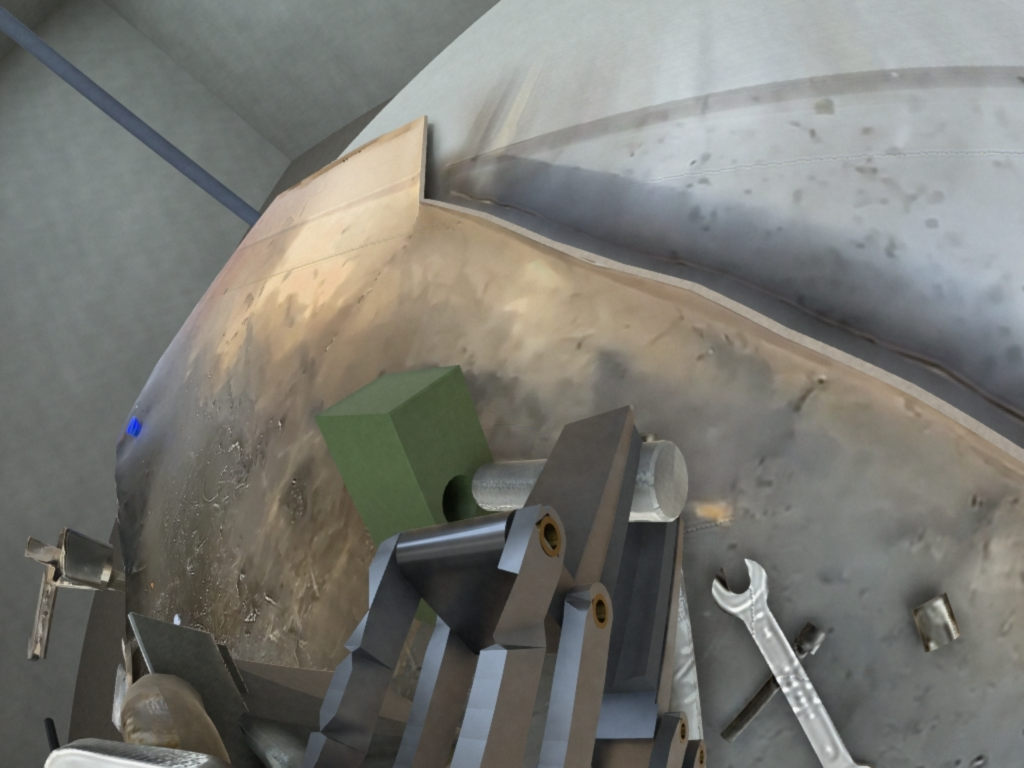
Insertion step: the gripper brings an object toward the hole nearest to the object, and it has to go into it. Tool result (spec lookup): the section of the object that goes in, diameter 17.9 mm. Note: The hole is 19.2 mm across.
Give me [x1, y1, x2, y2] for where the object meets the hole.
[390, 410, 570, 590]
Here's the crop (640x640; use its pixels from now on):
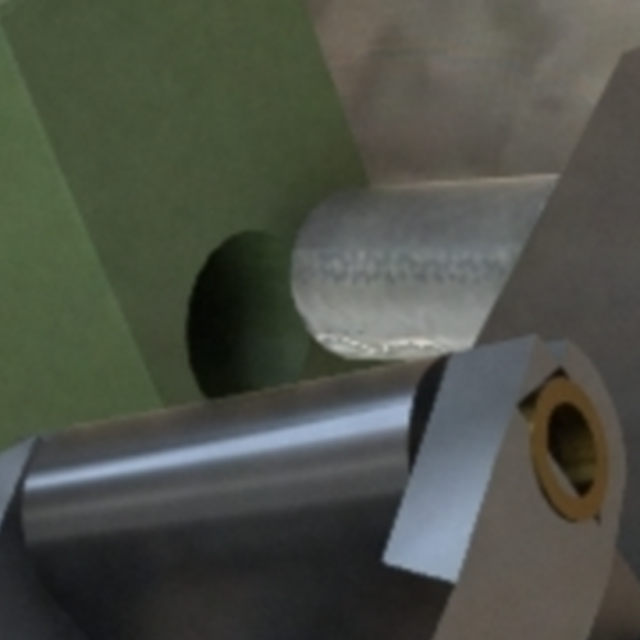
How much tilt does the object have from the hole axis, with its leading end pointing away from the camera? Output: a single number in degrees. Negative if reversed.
9.7
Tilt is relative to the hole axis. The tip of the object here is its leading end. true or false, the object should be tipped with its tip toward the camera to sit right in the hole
true
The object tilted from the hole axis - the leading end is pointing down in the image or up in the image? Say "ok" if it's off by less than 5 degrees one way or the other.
ok
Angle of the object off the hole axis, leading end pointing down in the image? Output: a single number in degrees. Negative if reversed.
3.0
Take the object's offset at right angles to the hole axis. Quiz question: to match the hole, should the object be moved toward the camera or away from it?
Toward it
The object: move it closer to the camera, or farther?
Closer
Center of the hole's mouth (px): [250, 324]
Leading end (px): [352, 273]
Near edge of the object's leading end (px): [286, 268]
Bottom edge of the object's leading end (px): [348, 359]
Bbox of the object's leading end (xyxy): [287, 188, 413, 358]
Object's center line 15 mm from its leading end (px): [454, 271]
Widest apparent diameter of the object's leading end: 170 px
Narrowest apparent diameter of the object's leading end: 126 px
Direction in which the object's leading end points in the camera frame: [-0.71, 0.15, 0.69]
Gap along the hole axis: 4 mm
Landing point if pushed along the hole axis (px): [324, 271]
